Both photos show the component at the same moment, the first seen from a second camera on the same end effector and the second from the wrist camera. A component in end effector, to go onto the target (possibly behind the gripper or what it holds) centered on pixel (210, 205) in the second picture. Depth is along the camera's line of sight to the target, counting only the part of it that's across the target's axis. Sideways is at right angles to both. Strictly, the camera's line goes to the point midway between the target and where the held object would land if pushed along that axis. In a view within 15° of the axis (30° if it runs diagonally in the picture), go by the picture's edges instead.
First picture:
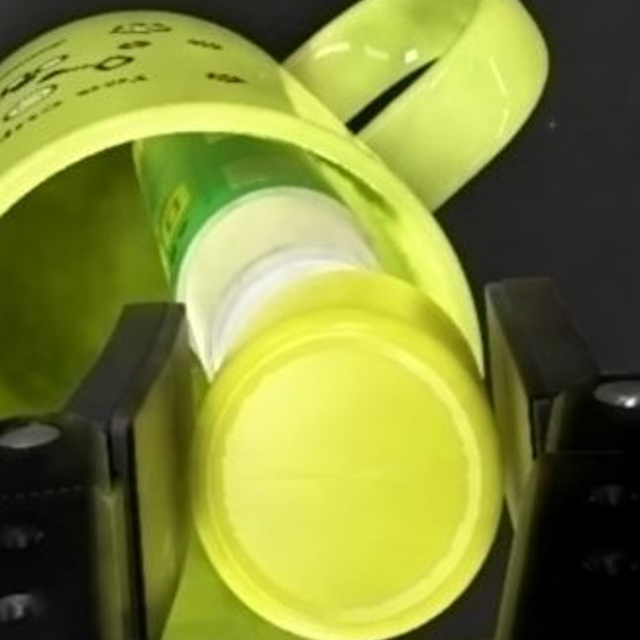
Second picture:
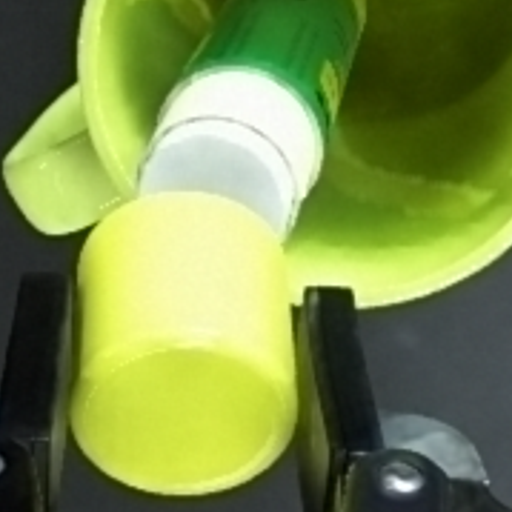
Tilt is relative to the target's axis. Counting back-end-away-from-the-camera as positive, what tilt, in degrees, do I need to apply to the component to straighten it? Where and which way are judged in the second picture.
-8 degrees
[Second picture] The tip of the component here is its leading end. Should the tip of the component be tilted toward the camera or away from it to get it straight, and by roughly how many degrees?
Away from the camera, 8°
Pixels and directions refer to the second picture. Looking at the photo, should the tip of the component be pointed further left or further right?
It should be pointed further right.
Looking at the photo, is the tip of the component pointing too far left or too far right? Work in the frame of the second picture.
It's pointing too far left.
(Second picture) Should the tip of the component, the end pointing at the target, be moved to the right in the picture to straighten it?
Yes
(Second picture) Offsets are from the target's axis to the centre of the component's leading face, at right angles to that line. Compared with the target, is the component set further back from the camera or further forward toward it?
Further back
